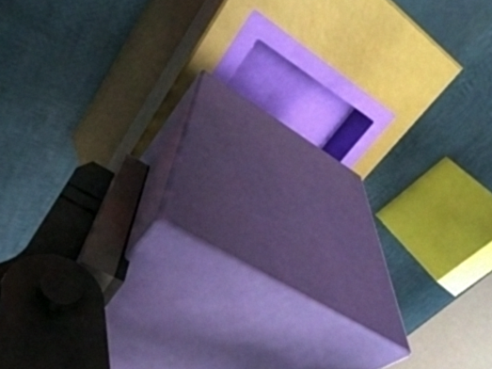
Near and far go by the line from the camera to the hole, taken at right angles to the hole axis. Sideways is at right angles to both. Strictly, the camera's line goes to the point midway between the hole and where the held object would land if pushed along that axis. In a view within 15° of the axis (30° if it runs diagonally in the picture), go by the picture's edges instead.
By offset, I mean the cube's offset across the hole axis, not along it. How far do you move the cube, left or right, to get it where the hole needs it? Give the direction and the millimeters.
16.6 mm right
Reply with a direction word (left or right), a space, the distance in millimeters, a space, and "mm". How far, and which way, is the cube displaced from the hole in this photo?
left 16.6 mm
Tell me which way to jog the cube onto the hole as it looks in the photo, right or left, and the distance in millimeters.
Right, 16.6 millimeters
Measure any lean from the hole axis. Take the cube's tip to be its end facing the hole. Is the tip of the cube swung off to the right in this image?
Yes.
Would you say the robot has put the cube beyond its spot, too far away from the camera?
No
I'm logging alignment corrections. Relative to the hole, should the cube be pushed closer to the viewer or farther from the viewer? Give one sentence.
It should be pushed farther from the viewer.
